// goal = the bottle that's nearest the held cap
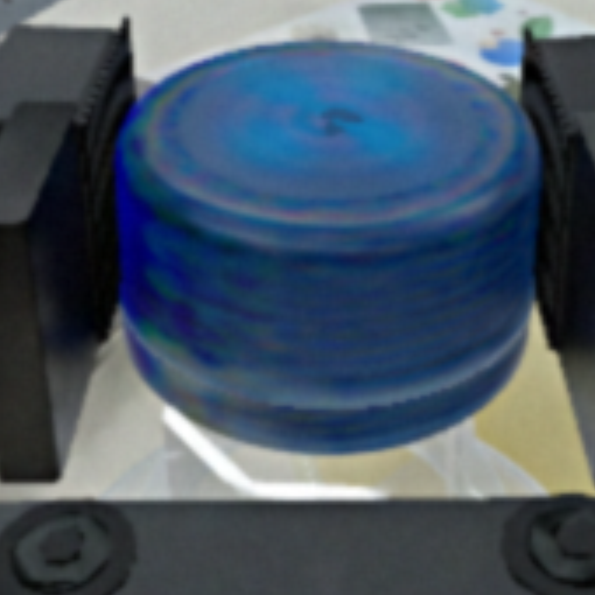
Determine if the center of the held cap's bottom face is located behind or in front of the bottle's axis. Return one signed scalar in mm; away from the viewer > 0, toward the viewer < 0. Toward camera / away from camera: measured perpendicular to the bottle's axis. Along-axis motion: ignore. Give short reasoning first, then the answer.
Bottom at (325, 312), bottle at (322, 379)
Gap along the axis ≈ 7.5 mm
Pushed straight on, it lands at (326, 383)
Its miss has a component of 4.3 px toward the viewer
Scale that way ≈ 8.82 px/mm
Offset = 4.3 / 8.82 = 0.5 mm
Answer: -0.5
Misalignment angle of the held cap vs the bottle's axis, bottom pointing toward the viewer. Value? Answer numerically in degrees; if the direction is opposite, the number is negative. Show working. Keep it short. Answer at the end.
If it were straight, the held cap would be seen about 49° from end-on
It's seen about 52° from end-on
Its tail end leans 52 - 49 = 3° away from the viewer, so its bottom points toward the viewer
Answer: +3
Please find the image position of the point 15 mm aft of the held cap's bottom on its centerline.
(328, 145)
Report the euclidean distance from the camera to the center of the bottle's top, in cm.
9.9 cm
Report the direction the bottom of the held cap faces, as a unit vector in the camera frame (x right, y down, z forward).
[-0.02, 0.91, 0.42]
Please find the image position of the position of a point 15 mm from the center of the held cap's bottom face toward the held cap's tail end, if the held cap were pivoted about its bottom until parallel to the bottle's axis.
(324, 150)
